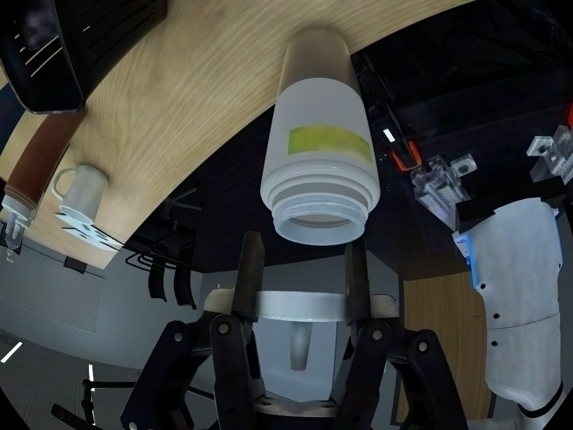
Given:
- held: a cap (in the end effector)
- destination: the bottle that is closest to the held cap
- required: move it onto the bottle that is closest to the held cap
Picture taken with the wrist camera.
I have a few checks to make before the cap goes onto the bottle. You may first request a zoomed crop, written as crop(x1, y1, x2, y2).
crop(200, 140, 450, 390)
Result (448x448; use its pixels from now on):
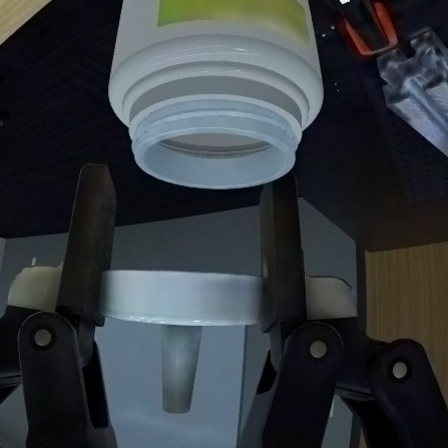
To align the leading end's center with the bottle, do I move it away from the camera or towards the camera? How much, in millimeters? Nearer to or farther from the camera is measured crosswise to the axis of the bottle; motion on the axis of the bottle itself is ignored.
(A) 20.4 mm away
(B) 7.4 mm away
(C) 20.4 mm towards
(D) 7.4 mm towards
C
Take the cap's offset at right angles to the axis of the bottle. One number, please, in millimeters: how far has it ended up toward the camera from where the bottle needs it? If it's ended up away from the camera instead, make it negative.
-20.4 mm
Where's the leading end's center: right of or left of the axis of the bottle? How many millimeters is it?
5.6 mm left
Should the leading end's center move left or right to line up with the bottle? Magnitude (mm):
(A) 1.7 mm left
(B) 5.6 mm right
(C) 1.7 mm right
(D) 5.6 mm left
B
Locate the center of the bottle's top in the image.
(214, 164)
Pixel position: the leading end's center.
(184, 277)
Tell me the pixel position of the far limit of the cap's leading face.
(185, 281)
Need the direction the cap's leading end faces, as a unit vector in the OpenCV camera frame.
[0.06, -0.92, 0.40]
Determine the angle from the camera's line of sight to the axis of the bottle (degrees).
68
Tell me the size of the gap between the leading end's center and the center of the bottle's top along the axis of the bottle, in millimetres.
21.7
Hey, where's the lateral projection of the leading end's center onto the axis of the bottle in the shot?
(210, 268)
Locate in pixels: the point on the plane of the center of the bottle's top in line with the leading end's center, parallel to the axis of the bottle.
(189, 193)
